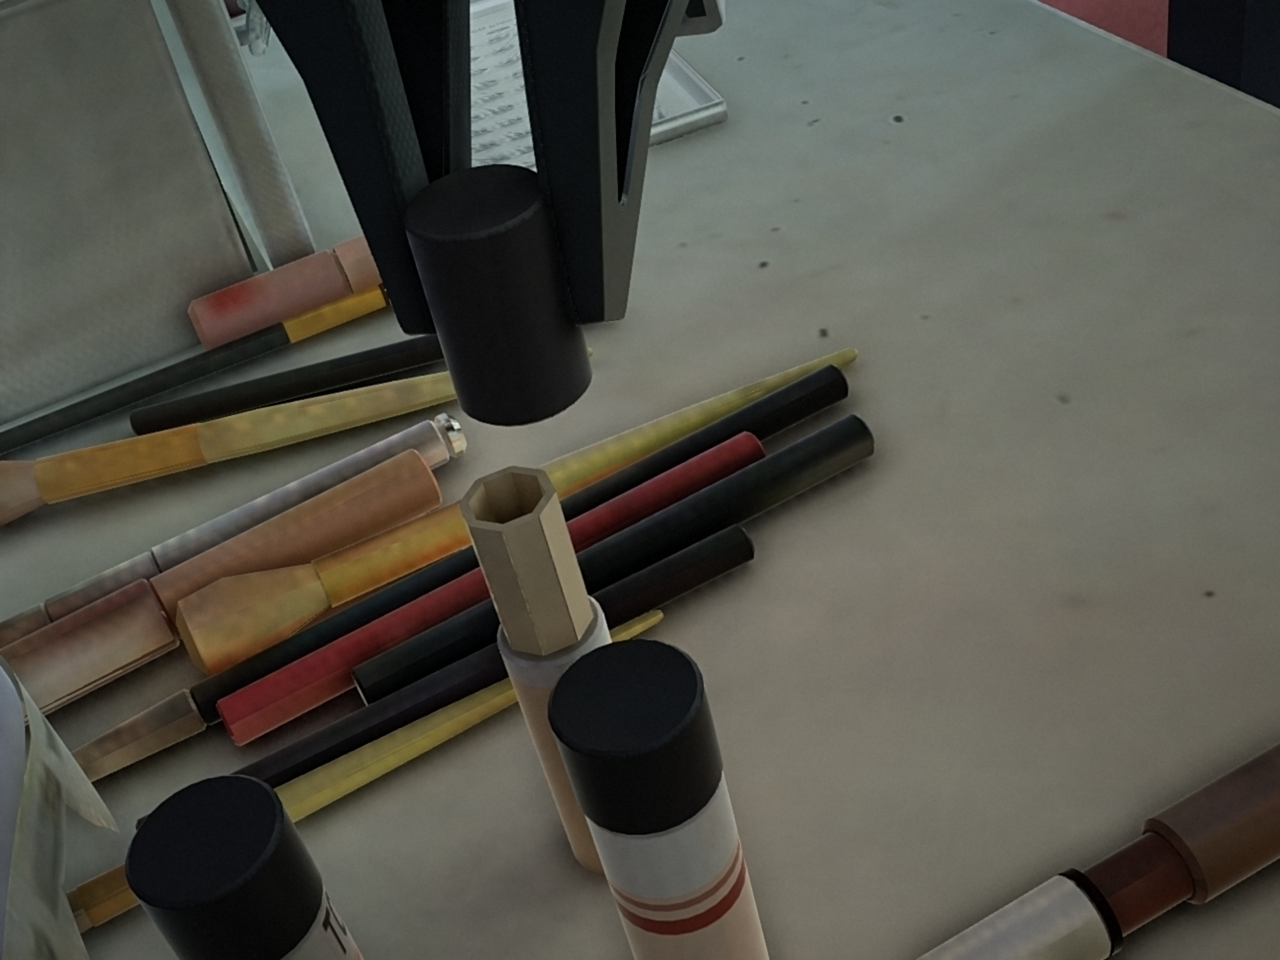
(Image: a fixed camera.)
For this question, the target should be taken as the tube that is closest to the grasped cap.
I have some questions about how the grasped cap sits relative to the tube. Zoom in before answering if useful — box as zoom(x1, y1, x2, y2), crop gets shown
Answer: zoom(120, 50, 670, 600)
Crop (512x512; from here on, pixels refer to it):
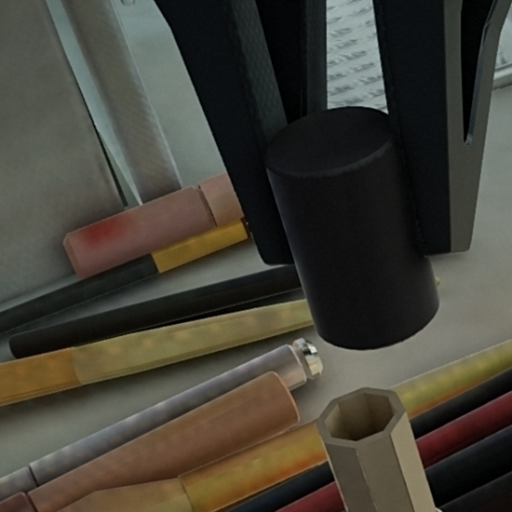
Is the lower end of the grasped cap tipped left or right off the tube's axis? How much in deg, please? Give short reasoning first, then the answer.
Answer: Lower end at (378, 314)
20 mm back along its center line: (346, 196)
If it were straight, that would be at (342, 196)
The difference has a component of 3.3 px right
At about 7.35 px/mm, that's 3.3 / 7.35 = 0.4 mm
Its back end leans asin(0.4 / 20) = 1° that way, so its lower end points left
So: 1° left
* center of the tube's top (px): (360, 416)
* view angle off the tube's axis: 52°
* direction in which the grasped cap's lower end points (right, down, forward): [0.17, 0.76, 0.62]
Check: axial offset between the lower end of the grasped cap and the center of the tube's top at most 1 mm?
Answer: no
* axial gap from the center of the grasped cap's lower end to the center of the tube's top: 17.2 mm
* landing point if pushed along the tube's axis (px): (405, 404)
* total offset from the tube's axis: 7.0 mm
